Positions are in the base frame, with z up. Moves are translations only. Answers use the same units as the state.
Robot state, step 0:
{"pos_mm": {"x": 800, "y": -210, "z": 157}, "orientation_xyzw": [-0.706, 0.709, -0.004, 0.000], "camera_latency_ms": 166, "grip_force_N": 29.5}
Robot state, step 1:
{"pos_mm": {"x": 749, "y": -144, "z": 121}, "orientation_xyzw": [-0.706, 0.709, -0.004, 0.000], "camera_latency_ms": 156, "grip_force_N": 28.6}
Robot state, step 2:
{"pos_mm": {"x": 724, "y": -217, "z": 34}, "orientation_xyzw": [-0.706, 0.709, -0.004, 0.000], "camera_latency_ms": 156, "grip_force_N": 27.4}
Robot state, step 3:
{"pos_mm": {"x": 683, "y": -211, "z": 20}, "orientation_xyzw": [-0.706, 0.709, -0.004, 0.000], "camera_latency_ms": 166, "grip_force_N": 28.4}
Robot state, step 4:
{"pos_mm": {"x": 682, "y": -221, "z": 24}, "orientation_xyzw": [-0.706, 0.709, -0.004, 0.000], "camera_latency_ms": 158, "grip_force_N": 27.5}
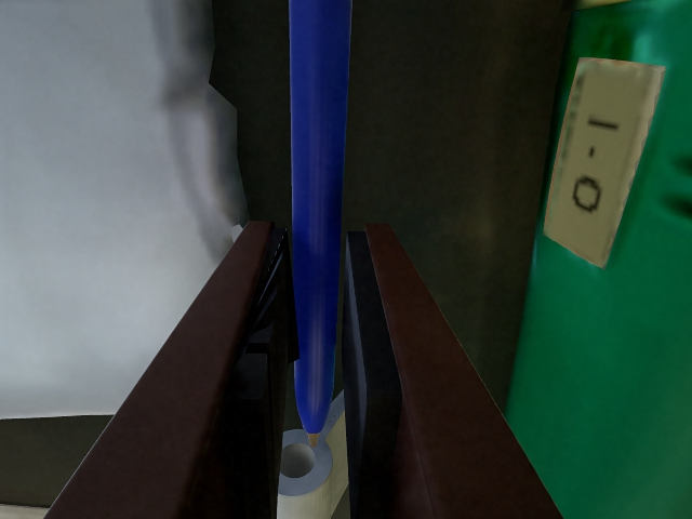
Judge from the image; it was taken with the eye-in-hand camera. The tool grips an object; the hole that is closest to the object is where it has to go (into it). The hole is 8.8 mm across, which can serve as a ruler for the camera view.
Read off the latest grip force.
27.5 N

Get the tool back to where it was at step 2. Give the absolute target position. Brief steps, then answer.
Now at {"x": 682, "y": -221, "z": 24}
Move by {"x": 42, "y": 4, "z": 10}
x: 682 + 42 = 724
y: -221 + 4 = -217
z: 24 + 10 = 34
Answer: {"x": 724, "y": -217, "z": 34}
